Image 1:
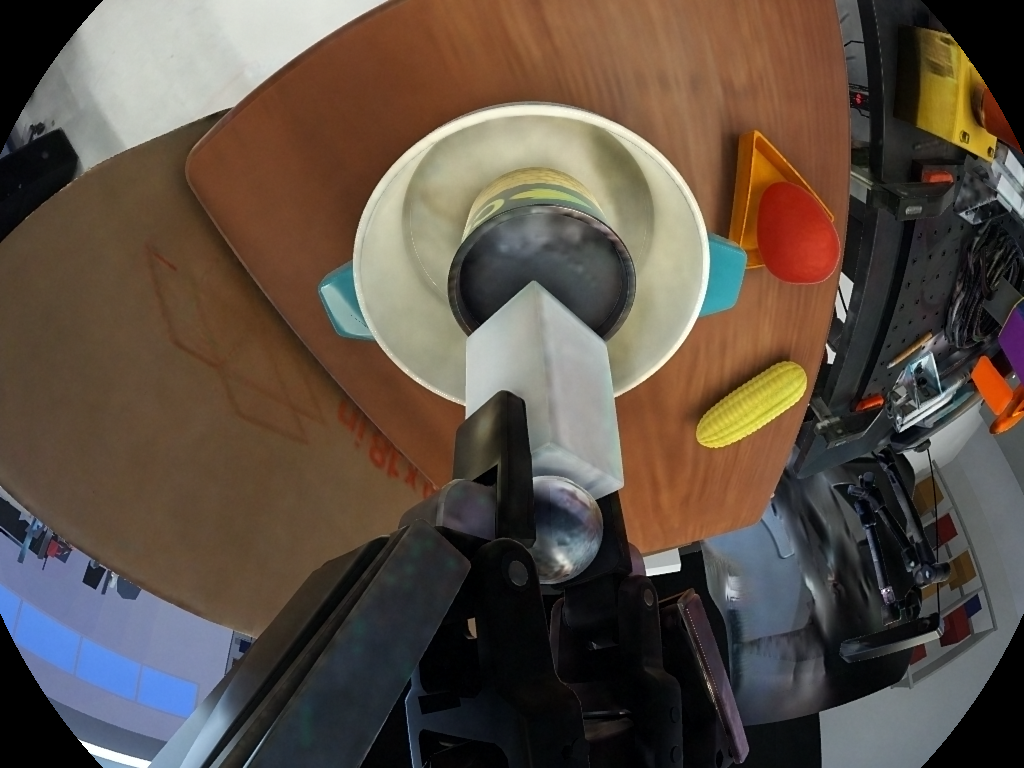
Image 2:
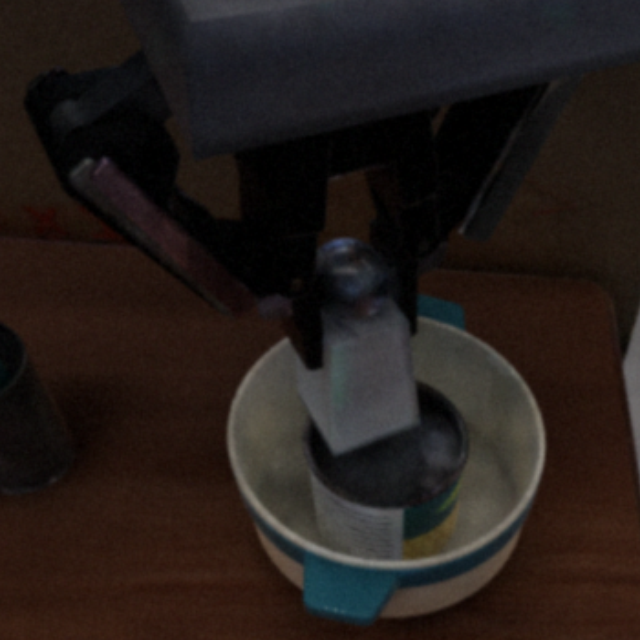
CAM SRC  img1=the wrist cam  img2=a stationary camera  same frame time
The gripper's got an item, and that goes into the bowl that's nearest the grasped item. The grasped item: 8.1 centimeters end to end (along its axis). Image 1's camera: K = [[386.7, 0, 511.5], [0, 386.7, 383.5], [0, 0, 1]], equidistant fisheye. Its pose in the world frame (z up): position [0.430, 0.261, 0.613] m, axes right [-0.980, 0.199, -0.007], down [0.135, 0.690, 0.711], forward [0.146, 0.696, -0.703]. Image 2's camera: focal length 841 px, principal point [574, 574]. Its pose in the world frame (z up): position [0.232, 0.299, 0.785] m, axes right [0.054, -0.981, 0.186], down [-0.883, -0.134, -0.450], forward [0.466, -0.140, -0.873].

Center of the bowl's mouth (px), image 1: [533, 297]
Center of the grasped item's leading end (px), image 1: [537, 339]
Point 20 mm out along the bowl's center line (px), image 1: [536, 333]
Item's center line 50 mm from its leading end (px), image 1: [544, 465]
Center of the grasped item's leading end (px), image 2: [359, 410]
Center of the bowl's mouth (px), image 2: [392, 428]
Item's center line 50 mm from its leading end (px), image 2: [352, 319]
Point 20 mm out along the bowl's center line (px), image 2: [392, 397]
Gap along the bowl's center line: 6.9 mm
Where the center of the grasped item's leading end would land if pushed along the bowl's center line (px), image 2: [360, 421]
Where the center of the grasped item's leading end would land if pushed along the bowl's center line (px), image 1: [536, 327]

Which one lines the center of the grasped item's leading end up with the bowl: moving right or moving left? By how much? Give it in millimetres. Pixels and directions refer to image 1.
Left, 0.1 mm

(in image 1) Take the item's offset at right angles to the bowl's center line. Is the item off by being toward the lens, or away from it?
Away from the lens, 13.0 mm.

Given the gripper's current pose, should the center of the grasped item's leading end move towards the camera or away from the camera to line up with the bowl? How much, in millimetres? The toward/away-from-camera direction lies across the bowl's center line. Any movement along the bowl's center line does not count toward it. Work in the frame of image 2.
Towards, 3.6 mm

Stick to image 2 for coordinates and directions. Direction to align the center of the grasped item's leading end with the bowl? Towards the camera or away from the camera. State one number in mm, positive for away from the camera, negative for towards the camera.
-3.6

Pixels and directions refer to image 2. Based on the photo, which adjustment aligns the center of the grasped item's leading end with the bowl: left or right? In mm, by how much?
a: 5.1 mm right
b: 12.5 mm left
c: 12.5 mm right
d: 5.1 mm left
c
